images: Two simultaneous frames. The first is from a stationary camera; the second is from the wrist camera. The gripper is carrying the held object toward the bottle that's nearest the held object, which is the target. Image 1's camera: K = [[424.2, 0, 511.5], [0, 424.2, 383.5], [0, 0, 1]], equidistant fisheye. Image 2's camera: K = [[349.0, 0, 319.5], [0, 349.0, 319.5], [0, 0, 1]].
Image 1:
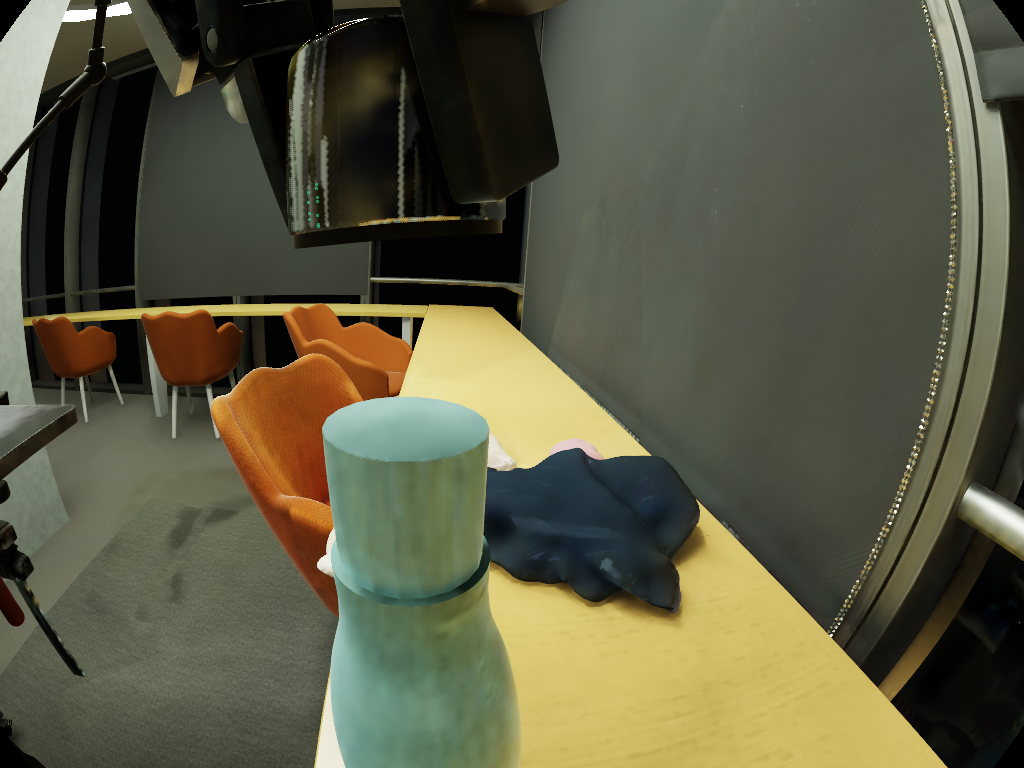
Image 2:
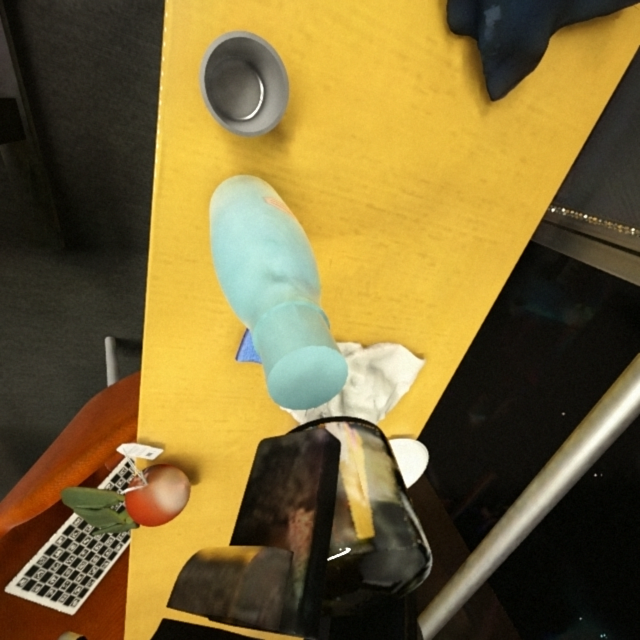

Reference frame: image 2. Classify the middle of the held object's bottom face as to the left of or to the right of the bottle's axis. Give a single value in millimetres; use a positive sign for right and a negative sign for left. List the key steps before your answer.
Leading end at (328, 455), bottle at (309, 380)
Gap along the axis ≈ 33.8 mm
Pushed straight on, it lands at (303, 382)
Its miss has a component of 6.2 px left
Scale that way ≈ 2.64 px/mm
Offset = 6.2 / 2.64 = 2.3 mm
Answer: -2.3
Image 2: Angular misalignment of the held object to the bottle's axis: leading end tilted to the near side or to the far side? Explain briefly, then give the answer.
If it were straight, the held object would be seen about 55° from end-on
It's seen about 58° from end-on
Its back end leans 58 - 55 = 3° to the far side, so its leading end points to the near side
Answer: Near side
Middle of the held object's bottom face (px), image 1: (397, 238)
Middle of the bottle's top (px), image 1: (406, 422)
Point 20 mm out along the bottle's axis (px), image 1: (407, 317)
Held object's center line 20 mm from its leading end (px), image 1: (395, 127)
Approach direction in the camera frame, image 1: [-0.07, 0.96, 0.27]
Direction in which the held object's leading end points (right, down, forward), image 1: [0.00, 0.93, 0.37]
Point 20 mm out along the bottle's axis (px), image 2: (323, 419)
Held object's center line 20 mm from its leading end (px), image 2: (342, 525)
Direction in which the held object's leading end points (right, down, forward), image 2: [-0.15, -0.58, 0.80]
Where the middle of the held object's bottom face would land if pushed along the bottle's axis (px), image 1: (394, 423)
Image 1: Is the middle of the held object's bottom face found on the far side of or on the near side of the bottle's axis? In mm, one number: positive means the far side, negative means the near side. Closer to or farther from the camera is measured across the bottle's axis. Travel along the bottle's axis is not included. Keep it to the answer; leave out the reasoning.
-0.7
